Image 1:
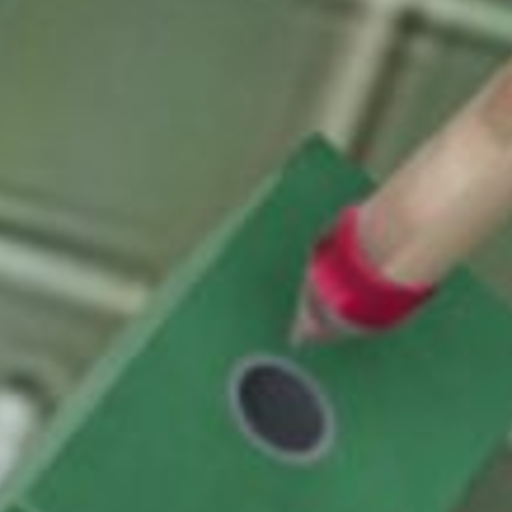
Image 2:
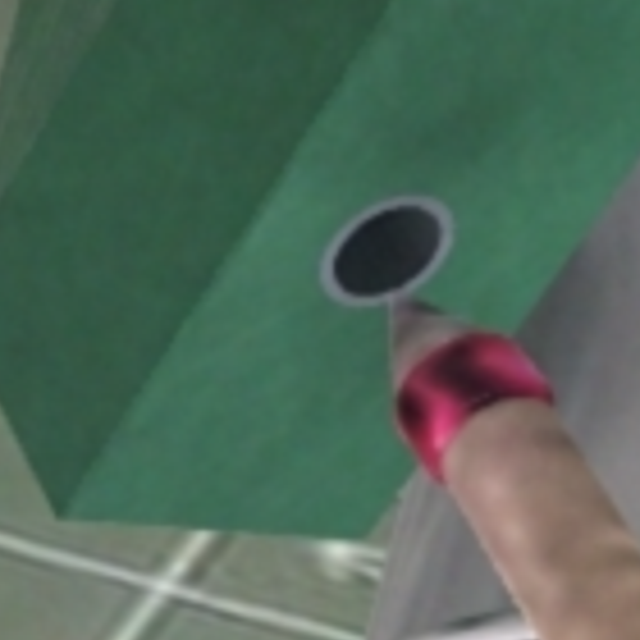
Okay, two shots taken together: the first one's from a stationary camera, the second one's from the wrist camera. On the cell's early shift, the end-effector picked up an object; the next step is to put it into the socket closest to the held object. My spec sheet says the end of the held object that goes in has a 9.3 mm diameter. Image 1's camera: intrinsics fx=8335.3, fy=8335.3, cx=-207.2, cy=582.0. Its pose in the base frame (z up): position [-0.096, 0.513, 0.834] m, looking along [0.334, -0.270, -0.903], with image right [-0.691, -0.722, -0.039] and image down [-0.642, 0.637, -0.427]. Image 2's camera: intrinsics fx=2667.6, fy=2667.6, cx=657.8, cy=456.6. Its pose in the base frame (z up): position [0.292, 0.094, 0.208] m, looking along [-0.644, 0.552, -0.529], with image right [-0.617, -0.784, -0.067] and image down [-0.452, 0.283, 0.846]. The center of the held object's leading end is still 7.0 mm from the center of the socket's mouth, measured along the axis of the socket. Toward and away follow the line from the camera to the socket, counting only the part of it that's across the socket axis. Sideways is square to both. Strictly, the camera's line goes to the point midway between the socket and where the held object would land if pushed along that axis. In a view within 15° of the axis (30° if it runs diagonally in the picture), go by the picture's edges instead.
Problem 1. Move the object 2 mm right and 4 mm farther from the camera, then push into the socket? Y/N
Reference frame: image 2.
Yes. It's already straight, so go ahead.
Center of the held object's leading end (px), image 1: (293, 343)
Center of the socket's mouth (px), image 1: (281, 408)
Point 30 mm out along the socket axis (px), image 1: (443, 258)
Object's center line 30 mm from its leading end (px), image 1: (455, 189)
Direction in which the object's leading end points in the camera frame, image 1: [-0.49, 0.49, 0.73]
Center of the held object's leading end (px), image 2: (393, 292)
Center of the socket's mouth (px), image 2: (388, 251)
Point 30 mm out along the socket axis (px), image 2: (545, 494)
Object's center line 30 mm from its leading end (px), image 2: (553, 547)
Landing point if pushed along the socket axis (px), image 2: (358, 238)
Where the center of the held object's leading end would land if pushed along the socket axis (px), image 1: (256, 378)

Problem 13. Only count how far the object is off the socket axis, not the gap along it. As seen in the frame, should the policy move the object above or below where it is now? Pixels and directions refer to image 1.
Below

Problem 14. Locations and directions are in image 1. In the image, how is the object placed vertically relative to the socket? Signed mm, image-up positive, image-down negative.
+4 mm
